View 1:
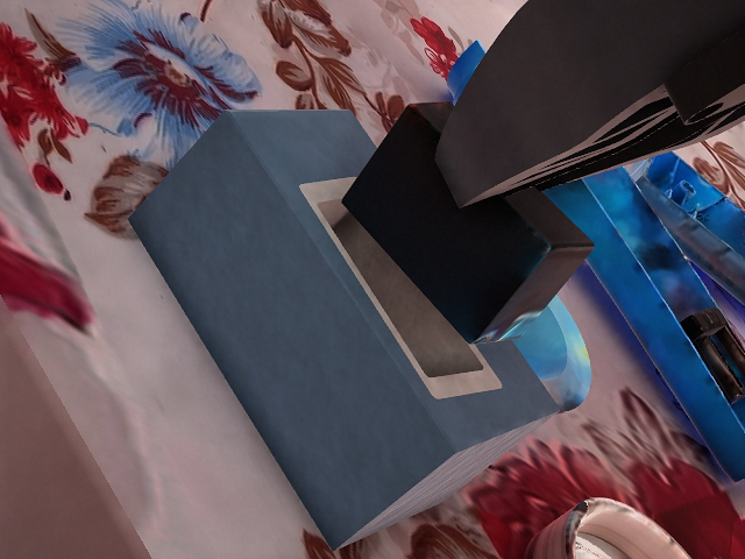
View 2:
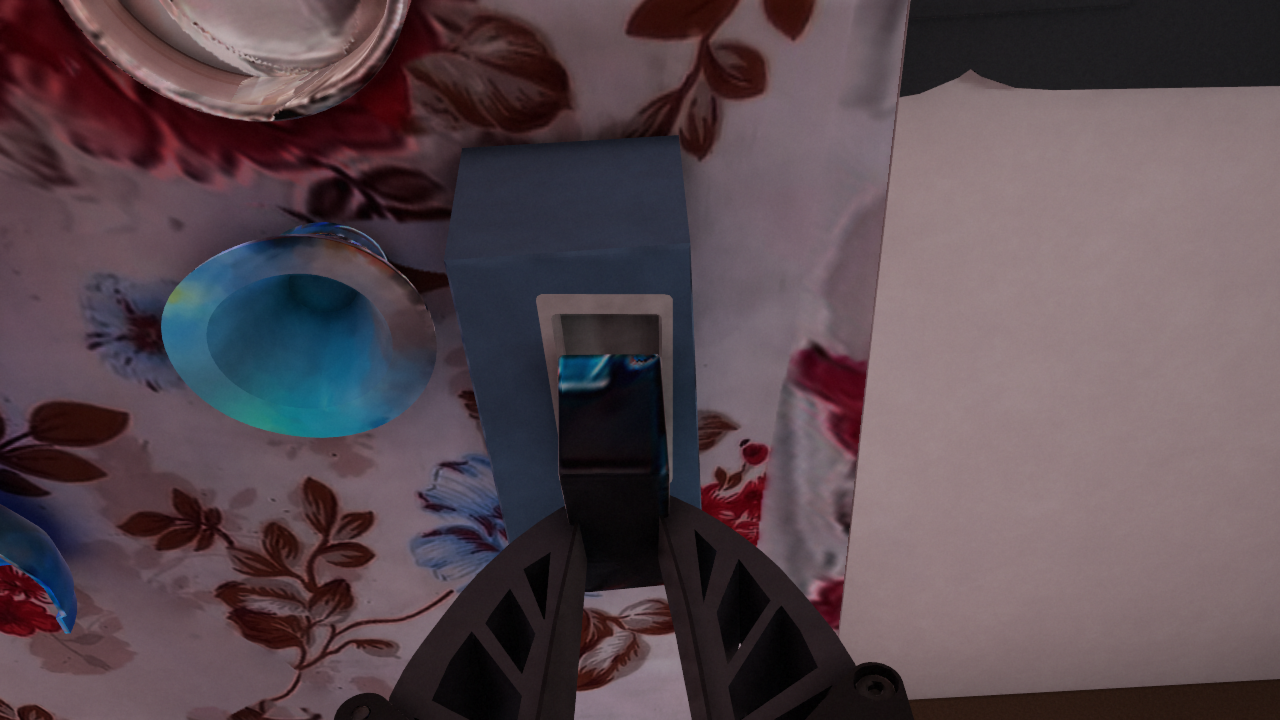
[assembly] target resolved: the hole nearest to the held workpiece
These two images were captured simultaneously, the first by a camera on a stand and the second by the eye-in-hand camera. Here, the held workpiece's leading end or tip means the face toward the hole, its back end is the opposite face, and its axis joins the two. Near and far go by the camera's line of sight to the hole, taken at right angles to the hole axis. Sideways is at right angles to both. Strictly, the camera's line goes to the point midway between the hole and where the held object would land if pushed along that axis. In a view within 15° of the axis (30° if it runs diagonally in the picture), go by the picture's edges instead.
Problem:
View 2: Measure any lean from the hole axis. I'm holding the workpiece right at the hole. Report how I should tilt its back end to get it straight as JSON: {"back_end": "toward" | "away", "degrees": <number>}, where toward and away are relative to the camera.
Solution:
{"back_end": "toward", "degrees": 9}
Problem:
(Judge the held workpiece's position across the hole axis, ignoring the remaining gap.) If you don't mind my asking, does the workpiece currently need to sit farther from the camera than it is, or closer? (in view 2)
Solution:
farther
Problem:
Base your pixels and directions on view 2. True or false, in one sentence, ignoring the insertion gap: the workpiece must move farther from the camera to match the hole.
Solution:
True, it must move farther from the camera.
